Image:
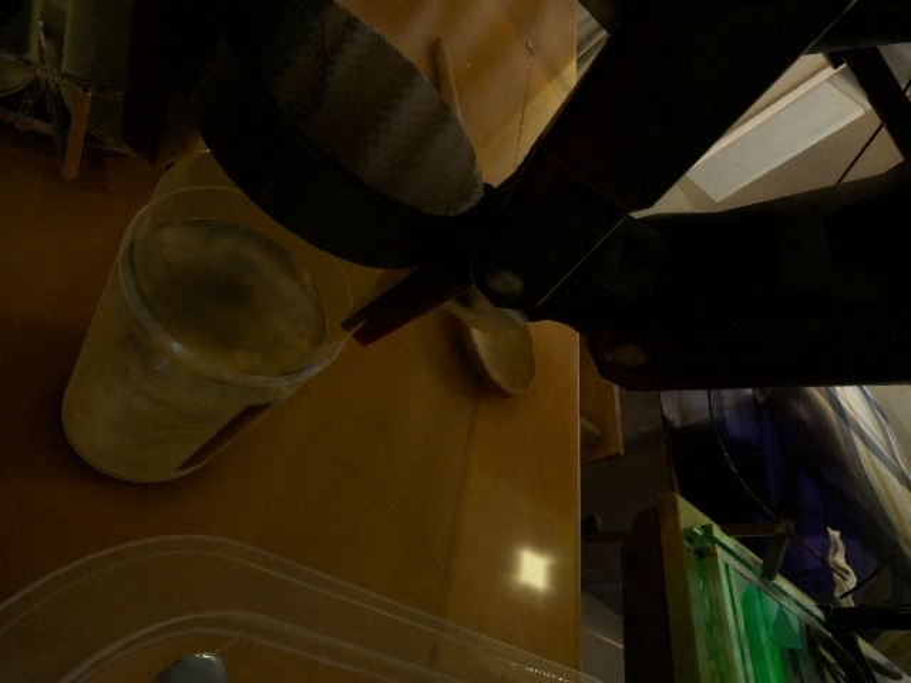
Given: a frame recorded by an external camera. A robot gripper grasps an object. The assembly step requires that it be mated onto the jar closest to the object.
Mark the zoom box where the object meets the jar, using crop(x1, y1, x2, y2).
crop(130, 0, 570, 440)
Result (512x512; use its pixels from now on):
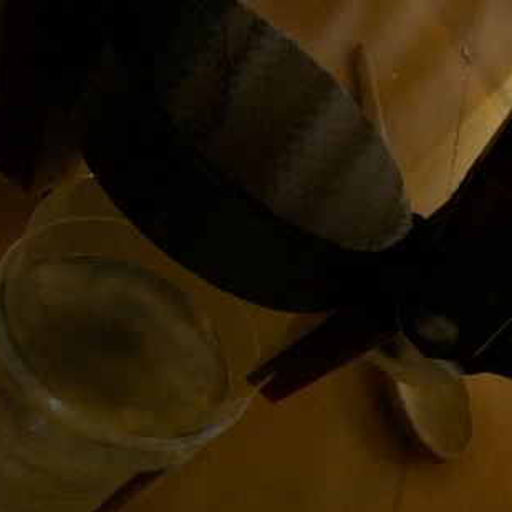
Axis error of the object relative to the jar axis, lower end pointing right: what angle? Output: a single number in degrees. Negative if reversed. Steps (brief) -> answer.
Lower end at (239, 182)
10 mm back along its center line: (278, 129)
If it were straight, that would be at (277, 130)
The difference has a component of 0.0 px left
At about 8.43 px/mm, that's 0.0 / 8.43 = 0.0 mm
Its rear end leans asin(0.0 / 10) = 0° that way
Final answer: 0
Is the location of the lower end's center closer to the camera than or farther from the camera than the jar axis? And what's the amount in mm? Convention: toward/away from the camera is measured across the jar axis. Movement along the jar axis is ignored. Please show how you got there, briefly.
Lower end at (239, 182), jar at (177, 284)
Gap along the axis ≈ 15.1 mm
Pushed straight on, it lands at (193, 246)
Its miss has a component of 39.8 px farther from the camera
Scale that way ≈ 4.56 px/mm
Offset = 39.8 / 4.56 = 8.7 mm
Final answer: 8.7 mm farther
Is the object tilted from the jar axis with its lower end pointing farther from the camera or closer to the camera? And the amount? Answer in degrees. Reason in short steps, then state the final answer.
Lower end at (239, 182)
10 mm back along its center line: (278, 129)
If it were straight, that would be at (277, 130)
The difference has a component of 2.6 px farther from the camera
At about 3.88 px/mm, that's 2.6 / 3.88 = 0.7 mm
Its rear end leans asin(0.7 / 10) = 4° that way, so its lower end points closer to the camera
Final answer: 4° closer
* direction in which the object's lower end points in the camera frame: [-0.65, 0.47, 0.59]
